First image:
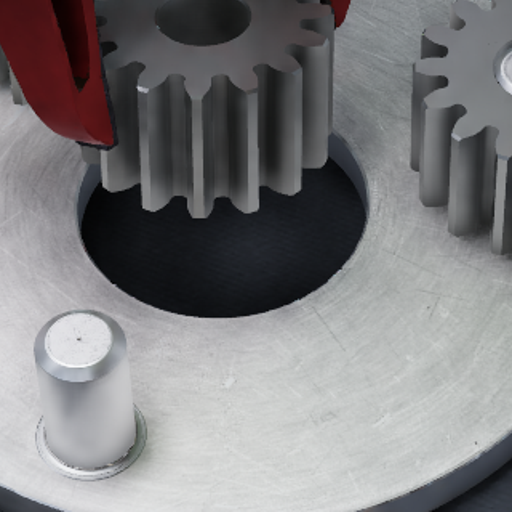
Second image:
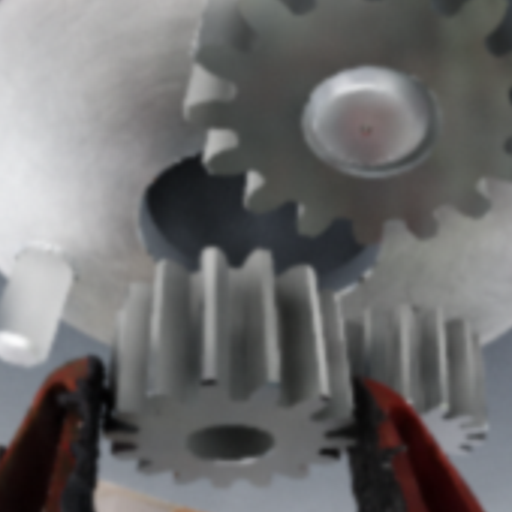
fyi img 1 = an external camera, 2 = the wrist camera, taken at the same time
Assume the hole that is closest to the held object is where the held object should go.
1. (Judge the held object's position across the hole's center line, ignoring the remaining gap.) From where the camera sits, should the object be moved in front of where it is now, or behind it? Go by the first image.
behind
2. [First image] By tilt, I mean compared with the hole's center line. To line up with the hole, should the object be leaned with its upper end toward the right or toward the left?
Its upper end should be leaned toward the left.
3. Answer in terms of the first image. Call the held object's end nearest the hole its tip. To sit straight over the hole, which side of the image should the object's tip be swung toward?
Right
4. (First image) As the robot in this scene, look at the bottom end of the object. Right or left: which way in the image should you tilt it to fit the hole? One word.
right
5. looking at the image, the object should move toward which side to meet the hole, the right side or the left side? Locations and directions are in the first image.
the right side
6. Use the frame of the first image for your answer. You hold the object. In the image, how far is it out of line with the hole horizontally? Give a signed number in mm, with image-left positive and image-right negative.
+2.1 mm
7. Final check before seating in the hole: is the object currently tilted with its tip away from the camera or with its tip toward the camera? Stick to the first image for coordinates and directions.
It is tilted with its tip 9° toward the camera.
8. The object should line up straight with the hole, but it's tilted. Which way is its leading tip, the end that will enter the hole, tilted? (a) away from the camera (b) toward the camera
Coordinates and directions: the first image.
b
